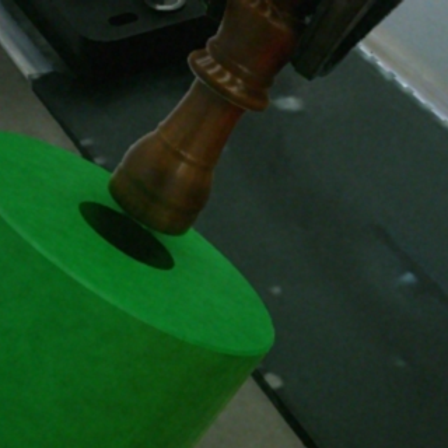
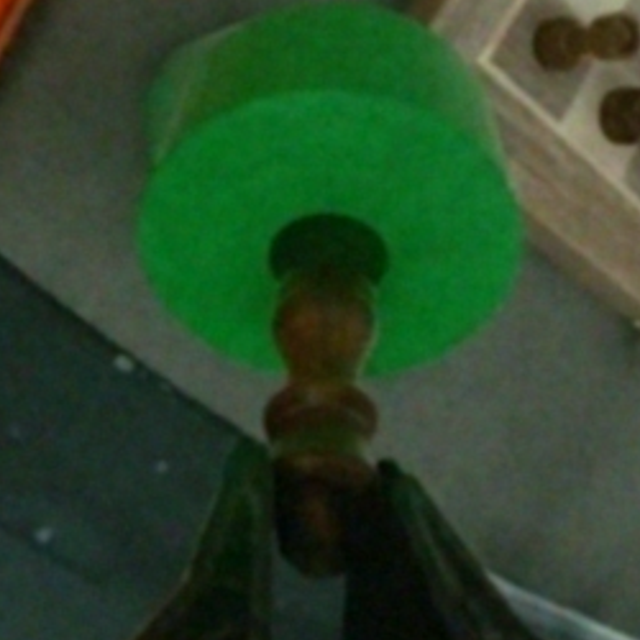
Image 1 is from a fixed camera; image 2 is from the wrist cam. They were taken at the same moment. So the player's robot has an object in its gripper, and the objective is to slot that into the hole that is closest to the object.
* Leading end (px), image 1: (147, 208)
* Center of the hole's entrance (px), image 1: (127, 235)
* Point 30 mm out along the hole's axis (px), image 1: (215, 103)
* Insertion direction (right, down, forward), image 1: [-0.55, 0.78, 0.29]
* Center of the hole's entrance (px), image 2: (328, 260)
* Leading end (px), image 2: (325, 301)
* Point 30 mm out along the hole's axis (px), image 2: (321, 389)
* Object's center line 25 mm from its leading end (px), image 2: (322, 400)
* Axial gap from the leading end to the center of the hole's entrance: 5.1 mm
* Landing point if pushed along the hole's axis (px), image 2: (326, 282)
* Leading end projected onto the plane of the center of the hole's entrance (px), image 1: (132, 229)

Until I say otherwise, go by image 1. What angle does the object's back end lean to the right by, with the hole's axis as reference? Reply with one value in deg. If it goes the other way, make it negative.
-1

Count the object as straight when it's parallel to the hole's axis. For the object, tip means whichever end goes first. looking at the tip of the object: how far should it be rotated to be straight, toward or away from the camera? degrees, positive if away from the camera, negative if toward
-6°

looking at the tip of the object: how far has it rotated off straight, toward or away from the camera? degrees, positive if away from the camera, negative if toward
+6°

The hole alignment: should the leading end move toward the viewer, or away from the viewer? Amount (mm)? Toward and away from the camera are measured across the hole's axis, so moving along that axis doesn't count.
Toward, 5.4 mm

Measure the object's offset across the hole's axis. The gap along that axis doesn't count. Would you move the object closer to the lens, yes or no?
Yes
